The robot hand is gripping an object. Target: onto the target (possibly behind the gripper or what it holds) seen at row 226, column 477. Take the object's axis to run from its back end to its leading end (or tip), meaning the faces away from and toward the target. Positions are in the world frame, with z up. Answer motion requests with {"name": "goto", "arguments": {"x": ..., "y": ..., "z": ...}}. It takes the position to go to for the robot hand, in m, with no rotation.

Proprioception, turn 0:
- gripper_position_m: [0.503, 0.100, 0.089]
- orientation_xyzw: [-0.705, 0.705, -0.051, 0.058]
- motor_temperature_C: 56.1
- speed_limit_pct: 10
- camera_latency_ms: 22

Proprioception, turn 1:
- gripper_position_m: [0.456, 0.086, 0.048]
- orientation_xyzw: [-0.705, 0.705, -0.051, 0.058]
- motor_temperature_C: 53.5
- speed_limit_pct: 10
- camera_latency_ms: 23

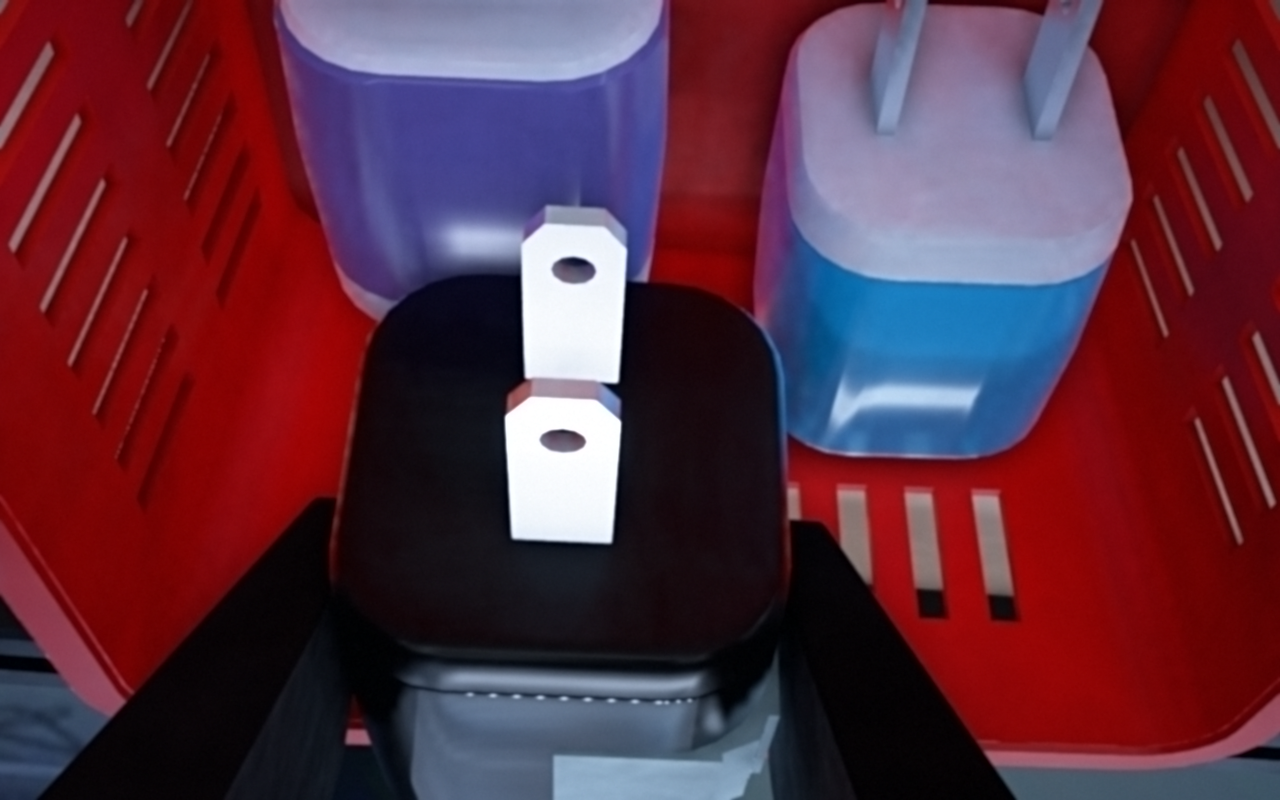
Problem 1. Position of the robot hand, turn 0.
[0.503, 0.100, 0.089]
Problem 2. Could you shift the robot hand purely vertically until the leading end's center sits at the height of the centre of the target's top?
{"name": "goto", "arguments": {"x": 0.456, "y": 0.086, "z": 0.045}}
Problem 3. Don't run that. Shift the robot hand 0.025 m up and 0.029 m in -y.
{"name": "goto", "arguments": {"x": 0.456, "y": 0.057, "z": 0.073}}
